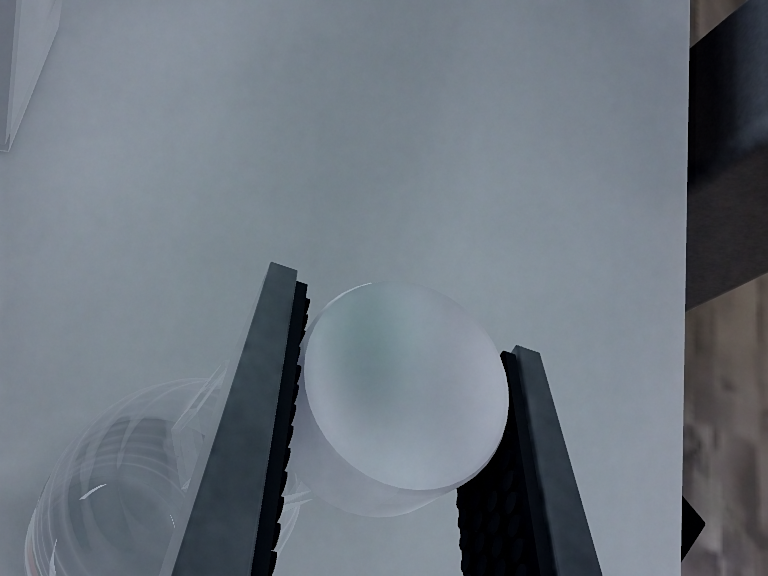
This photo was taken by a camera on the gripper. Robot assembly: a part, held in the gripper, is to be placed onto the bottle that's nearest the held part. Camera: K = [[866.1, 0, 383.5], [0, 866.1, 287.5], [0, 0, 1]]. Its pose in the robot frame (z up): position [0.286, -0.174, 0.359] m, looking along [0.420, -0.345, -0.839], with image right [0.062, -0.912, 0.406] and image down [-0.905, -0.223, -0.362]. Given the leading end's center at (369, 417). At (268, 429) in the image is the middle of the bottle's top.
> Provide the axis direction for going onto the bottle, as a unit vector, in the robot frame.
[0.00, 0.00, -1.00]
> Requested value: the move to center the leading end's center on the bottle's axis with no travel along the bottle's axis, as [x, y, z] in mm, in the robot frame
[-1.4, 13.2, 0.0]
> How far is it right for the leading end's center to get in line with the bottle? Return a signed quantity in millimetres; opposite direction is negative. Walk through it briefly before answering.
Leading end at (369, 417), bottle at (268, 429)
Gap along the axis ≈ 12.7 mm
Pushed straight on, it lands at (340, 434)
Its miss has a component of 72.5 px right
Scale that way ≈ 5.49 px/mm
Offset = 72.5 / 5.49 = 13.2 mm
=> -13.2
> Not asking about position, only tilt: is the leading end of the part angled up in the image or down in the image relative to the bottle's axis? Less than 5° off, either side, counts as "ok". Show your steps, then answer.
Leading end at (369, 417)
10 mm back along its center line: (390, 398)
If it were straight, that would be at (394, 401)
The difference has a component of 3.3 px up in the image
At about 6.27 px/mm, that's 3.3 / 6.27 = 0.5 mm
Its rear end leans asin(0.5 / 10) = 3° that way, so its leading end points down in the image
=> ok
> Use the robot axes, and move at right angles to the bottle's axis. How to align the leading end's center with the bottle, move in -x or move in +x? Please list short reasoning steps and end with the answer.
Move right ≈ -13.2 mm, along [0.07, -1.00, 0.00]
Move down in the image ≈ 0.5 mm, along [-1.00, -0.07, 0.00]
x: -13.2 × 0.07 + 0.5 × -1.0 = -1.4 mm
=> -x
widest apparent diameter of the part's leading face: 200 px
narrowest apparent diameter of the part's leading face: 180 px
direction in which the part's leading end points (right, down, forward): [-0.34, 0.42, 0.84]
